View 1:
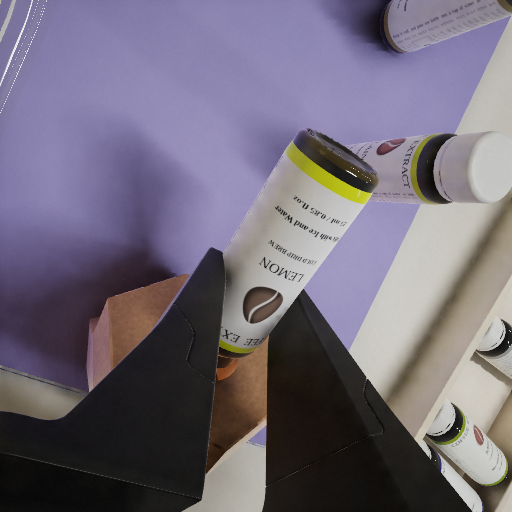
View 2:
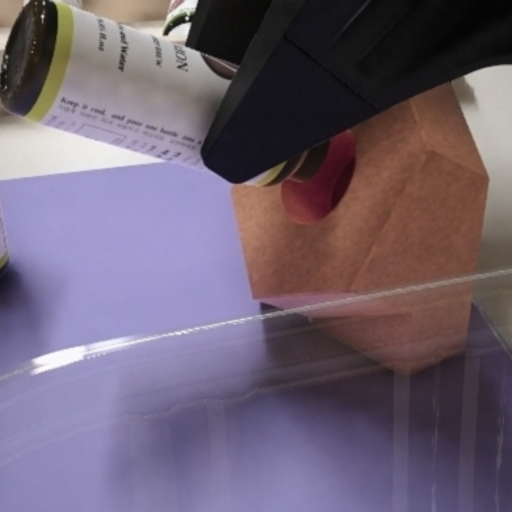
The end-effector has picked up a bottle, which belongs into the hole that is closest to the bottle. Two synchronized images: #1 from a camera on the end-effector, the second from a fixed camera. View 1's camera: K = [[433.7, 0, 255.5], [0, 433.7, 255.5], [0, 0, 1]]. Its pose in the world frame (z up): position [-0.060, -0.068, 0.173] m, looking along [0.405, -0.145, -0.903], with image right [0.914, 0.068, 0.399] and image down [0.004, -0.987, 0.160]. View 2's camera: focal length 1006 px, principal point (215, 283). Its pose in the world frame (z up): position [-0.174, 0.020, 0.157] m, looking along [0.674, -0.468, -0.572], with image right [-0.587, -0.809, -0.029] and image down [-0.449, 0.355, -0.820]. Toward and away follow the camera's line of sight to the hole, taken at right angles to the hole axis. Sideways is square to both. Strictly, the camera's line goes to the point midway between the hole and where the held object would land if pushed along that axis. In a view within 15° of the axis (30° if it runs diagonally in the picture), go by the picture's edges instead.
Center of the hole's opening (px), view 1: (203, 346)
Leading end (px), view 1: (210, 347)
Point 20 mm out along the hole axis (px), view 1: (229, 306)
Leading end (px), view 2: (309, 147)
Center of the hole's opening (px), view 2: (317, 172)
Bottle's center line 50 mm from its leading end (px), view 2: (109, 83)
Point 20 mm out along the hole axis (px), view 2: (251, 144)
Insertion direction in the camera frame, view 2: [0.79, 0.25, 0.56]
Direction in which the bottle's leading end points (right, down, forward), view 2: [0.86, 0.20, 0.47]
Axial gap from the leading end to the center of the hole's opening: 5.9 mm
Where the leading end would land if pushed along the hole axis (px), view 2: (328, 156)
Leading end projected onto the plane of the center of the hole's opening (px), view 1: (203, 358)

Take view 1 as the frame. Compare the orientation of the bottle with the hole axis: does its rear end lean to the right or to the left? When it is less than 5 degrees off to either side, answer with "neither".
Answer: neither

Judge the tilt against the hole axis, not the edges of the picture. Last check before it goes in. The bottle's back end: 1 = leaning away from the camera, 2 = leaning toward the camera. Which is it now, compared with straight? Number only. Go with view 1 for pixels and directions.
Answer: 1

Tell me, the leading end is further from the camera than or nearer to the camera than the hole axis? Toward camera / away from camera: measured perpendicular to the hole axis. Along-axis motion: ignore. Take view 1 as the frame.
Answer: Nearer

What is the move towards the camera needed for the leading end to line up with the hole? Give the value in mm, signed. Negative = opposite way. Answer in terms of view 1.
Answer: -4.2
